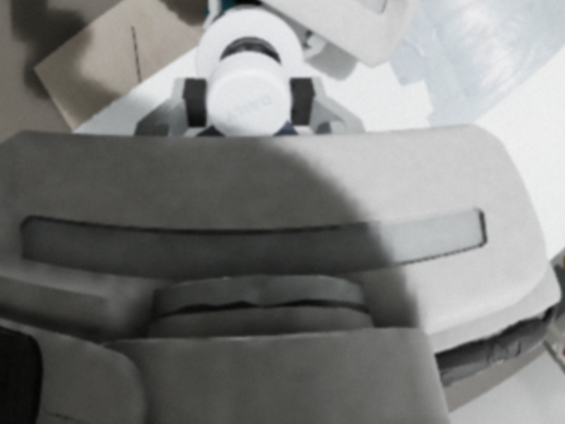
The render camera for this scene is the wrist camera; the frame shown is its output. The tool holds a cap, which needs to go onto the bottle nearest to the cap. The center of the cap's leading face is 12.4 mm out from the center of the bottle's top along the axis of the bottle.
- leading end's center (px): (248, 89)
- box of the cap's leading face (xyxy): [207, 51, 289, 123]
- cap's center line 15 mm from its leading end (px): (248, 105)
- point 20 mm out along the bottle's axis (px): (251, 83)
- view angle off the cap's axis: 29°
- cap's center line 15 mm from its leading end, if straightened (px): (248, 97)
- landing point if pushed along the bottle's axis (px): (247, 83)
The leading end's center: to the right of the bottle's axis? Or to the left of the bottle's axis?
left
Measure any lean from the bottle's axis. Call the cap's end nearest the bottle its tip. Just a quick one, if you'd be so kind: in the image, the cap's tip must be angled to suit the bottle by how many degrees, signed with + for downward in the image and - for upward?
+14°
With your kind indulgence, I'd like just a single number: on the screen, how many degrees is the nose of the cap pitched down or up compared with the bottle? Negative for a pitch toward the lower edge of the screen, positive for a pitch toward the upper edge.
+14°
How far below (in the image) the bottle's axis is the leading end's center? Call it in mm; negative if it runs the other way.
4.5
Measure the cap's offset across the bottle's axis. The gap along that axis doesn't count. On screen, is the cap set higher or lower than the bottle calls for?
lower
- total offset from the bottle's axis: 4.8 mm
